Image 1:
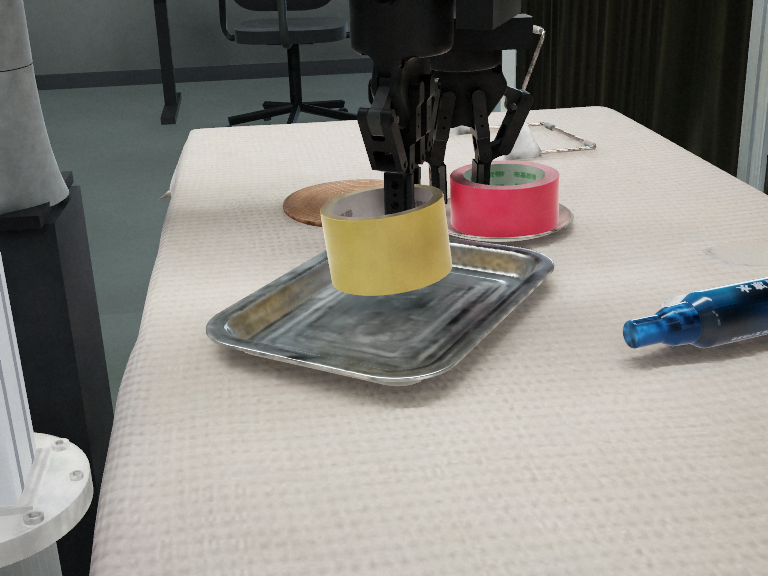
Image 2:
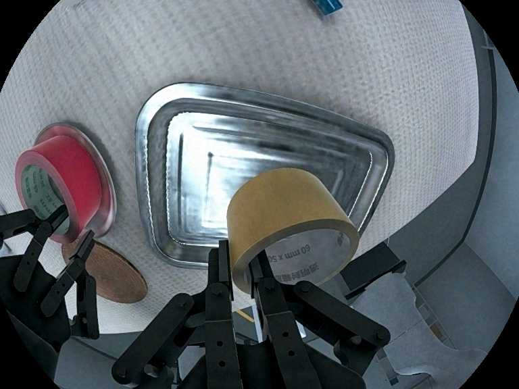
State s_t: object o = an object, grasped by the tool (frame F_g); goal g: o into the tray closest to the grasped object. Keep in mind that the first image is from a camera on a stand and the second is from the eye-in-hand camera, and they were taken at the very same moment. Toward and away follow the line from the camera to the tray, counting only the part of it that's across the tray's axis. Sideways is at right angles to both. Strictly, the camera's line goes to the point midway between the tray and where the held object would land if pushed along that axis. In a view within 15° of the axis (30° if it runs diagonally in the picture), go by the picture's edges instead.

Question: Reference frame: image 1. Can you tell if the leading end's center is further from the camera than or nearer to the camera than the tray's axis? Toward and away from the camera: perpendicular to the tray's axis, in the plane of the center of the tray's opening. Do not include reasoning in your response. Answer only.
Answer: further
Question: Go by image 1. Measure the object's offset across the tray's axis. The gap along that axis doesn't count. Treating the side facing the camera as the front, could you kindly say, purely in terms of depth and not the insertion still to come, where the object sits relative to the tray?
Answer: Behind it
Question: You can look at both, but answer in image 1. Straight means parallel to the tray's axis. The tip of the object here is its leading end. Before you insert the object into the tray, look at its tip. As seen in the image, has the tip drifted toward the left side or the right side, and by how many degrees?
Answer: The right side, 6 degrees
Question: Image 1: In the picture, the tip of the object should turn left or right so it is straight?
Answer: left
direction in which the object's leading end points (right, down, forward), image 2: [-0.18, -0.58, 0.80]
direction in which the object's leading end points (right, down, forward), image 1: [0.14, 0.93, 0.34]
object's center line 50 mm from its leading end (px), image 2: (297, 260)
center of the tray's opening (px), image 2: (278, 206)
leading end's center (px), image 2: (279, 214)
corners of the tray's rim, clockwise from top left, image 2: (150, 96), (394, 149), (341, 260), (158, 258)
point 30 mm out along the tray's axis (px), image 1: (390, 253)
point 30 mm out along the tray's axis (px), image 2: (288, 225)
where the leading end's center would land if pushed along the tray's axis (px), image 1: (392, 289)
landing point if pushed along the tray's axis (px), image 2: (275, 206)
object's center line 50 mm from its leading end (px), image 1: (382, 209)
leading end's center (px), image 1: (392, 273)
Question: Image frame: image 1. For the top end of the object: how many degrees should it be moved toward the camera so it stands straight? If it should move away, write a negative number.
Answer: +2°
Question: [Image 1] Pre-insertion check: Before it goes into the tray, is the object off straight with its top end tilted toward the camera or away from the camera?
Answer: Its top end is tilted 2° away from the camera.
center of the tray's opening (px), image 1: (391, 290)
